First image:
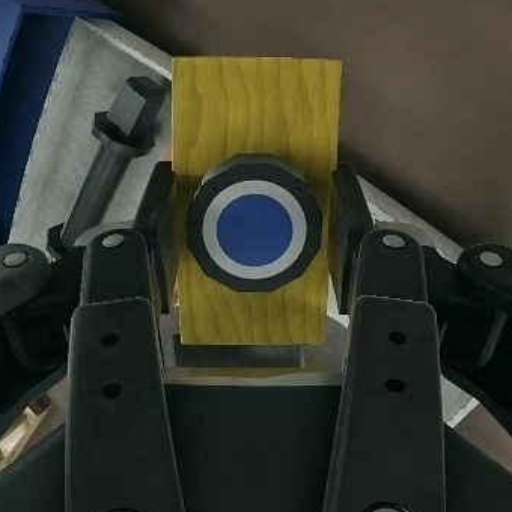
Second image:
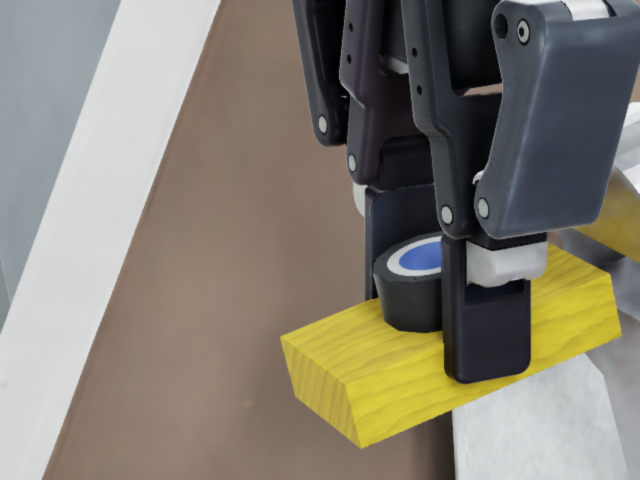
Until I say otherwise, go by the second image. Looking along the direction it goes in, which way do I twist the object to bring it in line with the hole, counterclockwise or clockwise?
Twist it 3° clockwise.

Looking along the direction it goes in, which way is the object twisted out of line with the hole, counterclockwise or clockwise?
It's twisted 3° counterclockwise out of line.

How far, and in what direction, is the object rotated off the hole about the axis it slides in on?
3 degrees counterclockwise

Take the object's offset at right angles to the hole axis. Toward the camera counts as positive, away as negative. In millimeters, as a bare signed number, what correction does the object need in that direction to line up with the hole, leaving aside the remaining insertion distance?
6

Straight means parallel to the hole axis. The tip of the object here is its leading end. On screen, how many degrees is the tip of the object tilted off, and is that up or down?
2°, down

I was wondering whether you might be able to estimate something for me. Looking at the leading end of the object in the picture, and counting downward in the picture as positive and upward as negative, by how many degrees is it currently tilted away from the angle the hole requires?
+2°

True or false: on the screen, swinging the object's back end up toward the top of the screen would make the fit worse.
True
